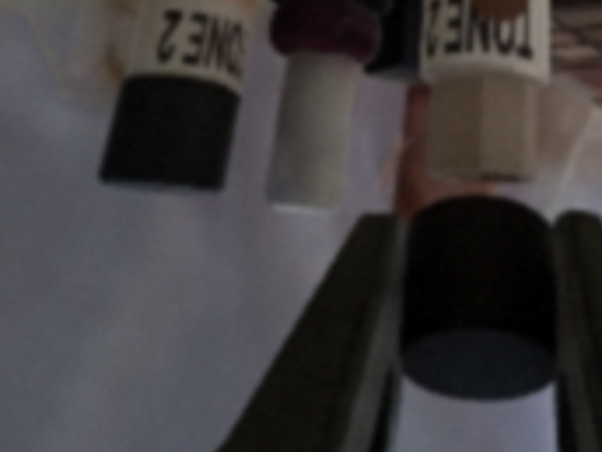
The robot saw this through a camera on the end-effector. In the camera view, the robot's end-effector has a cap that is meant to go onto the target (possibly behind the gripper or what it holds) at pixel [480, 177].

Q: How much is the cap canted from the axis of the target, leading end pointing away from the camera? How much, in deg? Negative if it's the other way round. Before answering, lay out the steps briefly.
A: If it were straight, the cap would be seen about 87° from end-on
It's seen about 60° from end-on
Its back end leans 87 - 60 = 27° closer to the camera, so its leading end points farther from the camera
Final answer: 27
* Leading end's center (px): (479, 234)
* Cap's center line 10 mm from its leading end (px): (479, 313)
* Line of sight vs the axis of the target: 84°
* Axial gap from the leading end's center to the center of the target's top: 7.2 mm
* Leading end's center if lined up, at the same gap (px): (478, 235)
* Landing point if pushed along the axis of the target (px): (481, 175)
